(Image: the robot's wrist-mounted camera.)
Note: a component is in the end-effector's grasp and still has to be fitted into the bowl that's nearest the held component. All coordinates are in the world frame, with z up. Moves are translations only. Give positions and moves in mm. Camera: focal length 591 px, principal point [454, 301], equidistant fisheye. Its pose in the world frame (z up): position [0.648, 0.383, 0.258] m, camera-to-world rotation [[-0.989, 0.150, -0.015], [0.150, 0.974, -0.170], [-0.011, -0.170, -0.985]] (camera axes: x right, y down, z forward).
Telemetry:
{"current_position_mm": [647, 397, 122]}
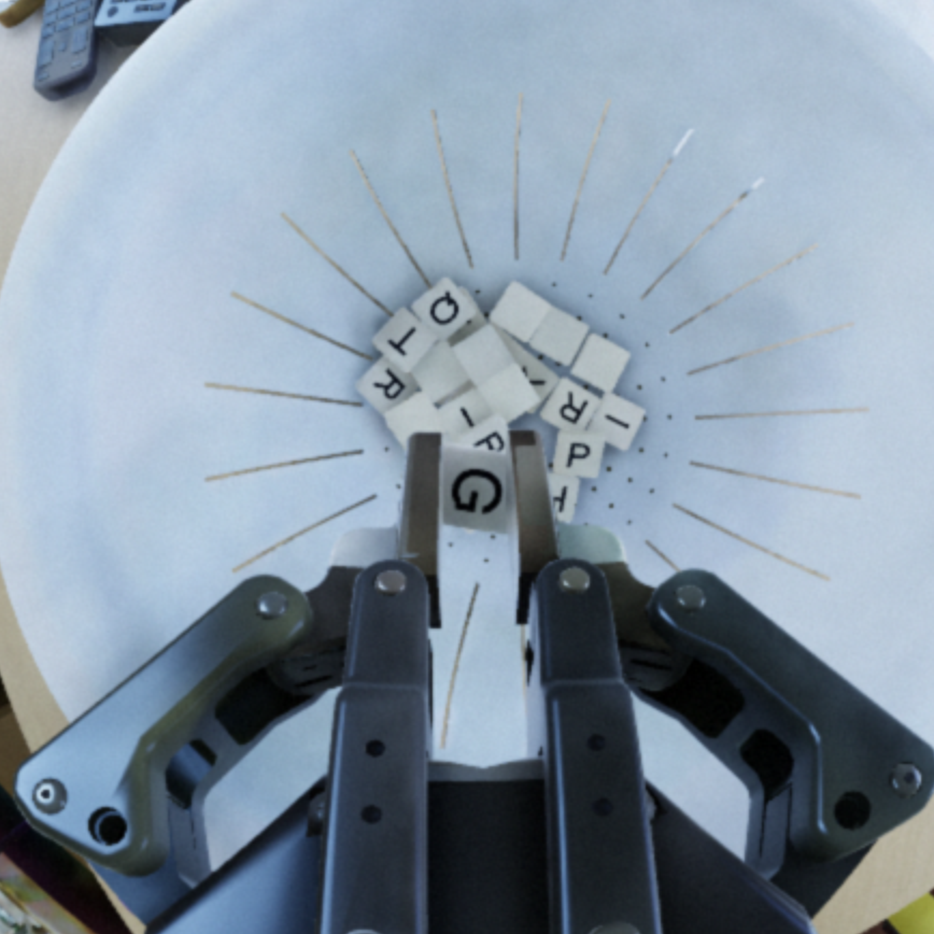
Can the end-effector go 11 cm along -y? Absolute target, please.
[647, 287, 122]
